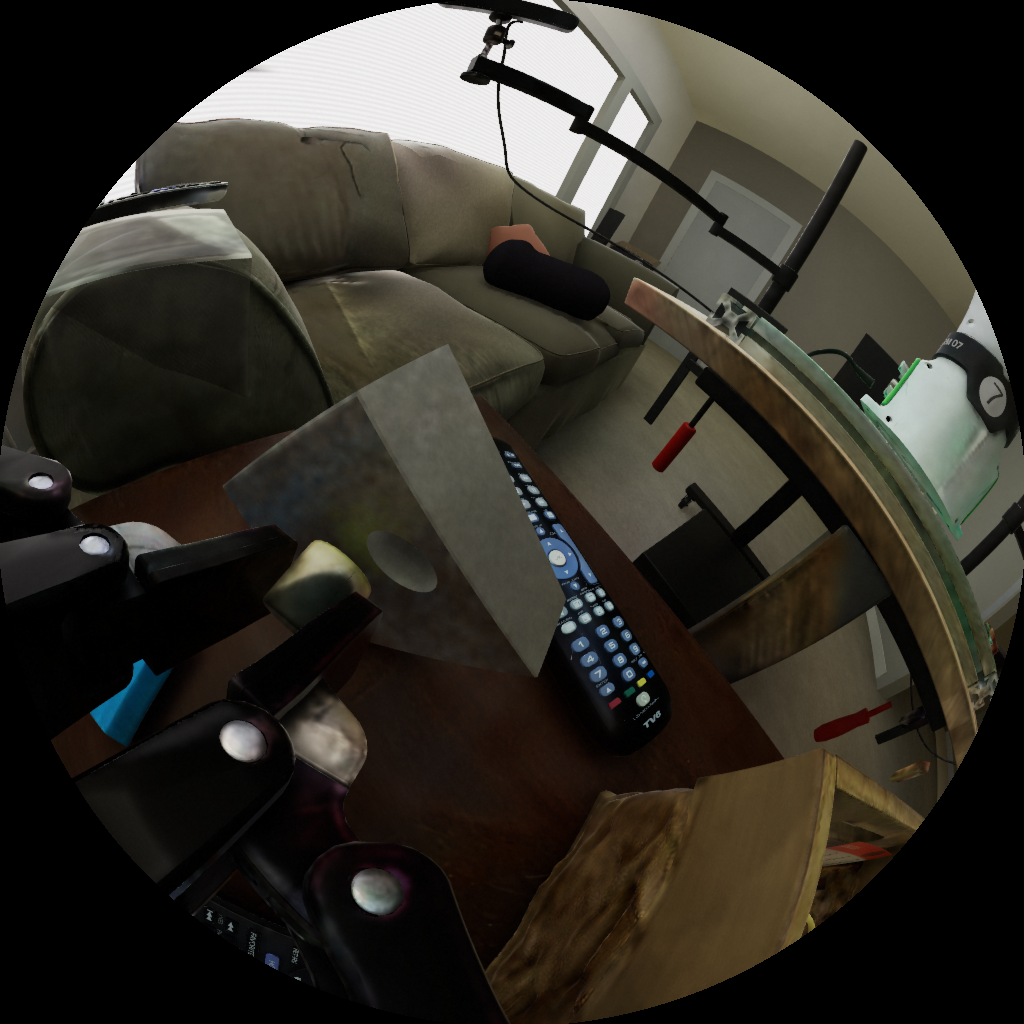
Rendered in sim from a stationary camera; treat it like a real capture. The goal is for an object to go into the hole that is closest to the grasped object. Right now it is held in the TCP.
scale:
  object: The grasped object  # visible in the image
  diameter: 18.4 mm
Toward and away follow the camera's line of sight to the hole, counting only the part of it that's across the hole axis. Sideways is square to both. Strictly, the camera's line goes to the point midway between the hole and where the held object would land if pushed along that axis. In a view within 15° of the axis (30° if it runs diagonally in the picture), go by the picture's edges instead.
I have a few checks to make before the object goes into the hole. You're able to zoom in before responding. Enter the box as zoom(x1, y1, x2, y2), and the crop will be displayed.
zoom(250, 480, 460, 690)
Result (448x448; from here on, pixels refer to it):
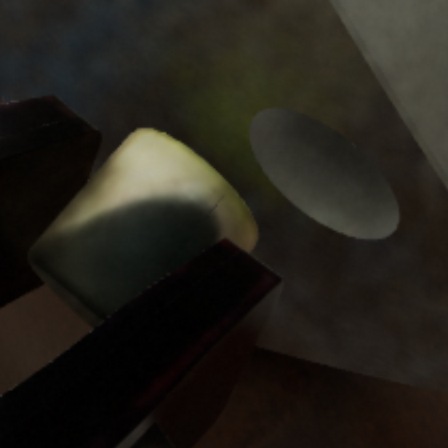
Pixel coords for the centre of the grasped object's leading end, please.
(198, 183)
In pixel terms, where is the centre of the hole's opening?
(321, 177)
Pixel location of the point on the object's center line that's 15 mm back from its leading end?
(115, 285)
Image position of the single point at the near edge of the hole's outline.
(355, 145)
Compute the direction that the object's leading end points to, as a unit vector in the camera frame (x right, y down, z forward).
[0.39, -0.64, 0.66]
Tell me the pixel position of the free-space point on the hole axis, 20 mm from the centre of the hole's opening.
(211, 322)
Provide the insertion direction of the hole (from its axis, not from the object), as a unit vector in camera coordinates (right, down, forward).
[0.36, -0.61, 0.71]
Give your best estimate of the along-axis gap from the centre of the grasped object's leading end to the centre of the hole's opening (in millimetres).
6.6 mm
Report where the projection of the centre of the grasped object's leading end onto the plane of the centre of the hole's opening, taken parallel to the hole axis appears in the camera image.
(232, 144)
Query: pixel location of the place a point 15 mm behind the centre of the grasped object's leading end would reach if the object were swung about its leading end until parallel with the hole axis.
(114, 283)
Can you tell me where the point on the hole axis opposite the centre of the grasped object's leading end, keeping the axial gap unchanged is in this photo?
(287, 222)
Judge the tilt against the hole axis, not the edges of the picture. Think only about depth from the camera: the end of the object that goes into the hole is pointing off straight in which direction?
Toward the camera
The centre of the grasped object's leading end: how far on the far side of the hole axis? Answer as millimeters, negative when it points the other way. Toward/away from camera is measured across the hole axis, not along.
8.3
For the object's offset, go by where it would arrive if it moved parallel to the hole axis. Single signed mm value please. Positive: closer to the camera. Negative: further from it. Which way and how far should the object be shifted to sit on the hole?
8.3
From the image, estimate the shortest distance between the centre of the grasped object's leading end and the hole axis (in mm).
12.9 mm
